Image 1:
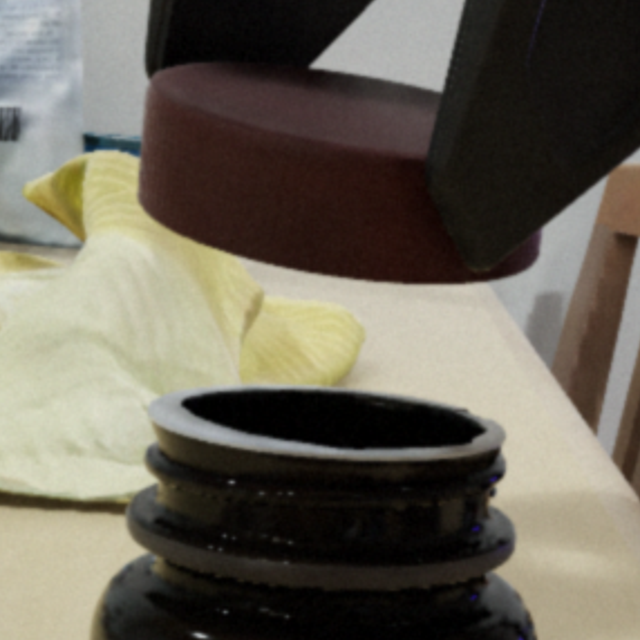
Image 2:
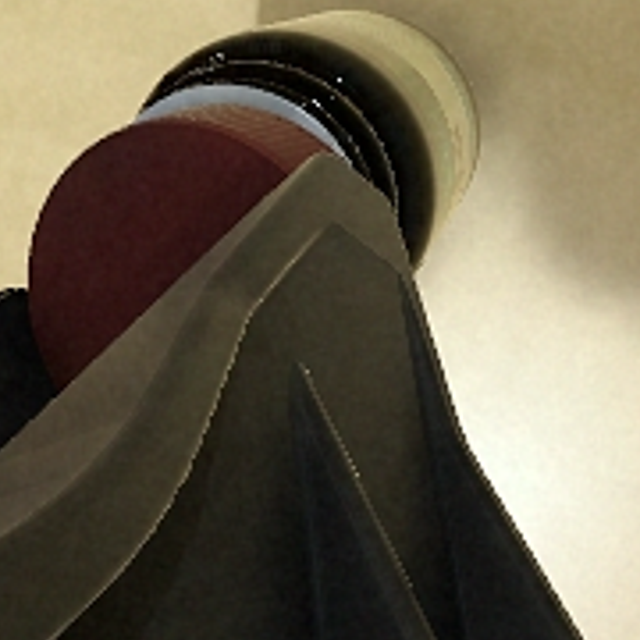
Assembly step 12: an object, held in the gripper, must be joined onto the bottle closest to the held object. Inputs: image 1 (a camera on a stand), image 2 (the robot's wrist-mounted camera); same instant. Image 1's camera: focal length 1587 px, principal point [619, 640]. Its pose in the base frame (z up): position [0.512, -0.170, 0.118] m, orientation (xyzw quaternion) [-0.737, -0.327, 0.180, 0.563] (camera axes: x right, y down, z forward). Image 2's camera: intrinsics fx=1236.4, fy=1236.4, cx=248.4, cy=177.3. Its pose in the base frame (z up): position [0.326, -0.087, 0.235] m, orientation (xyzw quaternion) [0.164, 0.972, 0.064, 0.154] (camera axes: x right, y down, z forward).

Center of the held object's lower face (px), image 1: [343, 222]
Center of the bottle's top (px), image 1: [330, 415]
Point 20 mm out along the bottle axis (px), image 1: [340, 214]
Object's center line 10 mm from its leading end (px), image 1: [353, 123]
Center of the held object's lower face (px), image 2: [231, 284]
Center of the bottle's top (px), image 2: [226, 226]
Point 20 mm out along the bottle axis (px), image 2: [173, 263]
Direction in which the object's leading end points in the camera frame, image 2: [0.45, -0.16, 0.88]
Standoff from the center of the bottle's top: 18.8 mm
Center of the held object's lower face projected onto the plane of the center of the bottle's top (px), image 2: [274, 246]
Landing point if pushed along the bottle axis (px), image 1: [334, 403]

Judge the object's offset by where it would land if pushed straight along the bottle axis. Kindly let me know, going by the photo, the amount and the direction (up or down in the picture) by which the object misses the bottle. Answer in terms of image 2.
Down, 2.2 mm

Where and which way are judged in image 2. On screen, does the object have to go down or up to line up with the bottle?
Up

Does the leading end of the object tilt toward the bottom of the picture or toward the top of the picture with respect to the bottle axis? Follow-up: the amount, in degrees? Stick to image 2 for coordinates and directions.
0°

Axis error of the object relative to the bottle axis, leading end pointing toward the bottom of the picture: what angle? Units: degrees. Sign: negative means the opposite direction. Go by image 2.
0

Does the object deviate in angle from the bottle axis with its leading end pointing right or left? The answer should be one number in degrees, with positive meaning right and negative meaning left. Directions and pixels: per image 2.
11

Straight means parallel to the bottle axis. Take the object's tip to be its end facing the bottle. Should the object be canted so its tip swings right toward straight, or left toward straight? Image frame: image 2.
Left

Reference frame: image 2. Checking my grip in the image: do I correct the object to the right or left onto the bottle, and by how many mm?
Left, 6.4 mm

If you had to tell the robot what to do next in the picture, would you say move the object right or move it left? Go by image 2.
I'd say move it left.

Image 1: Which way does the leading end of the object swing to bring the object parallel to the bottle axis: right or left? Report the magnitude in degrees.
Right, 3°

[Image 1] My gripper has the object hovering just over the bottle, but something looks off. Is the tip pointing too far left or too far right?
Too far left.

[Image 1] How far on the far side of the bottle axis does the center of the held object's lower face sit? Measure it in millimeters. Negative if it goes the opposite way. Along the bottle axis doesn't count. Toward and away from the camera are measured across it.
6.8

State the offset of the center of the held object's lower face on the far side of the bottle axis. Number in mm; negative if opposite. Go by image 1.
6.8
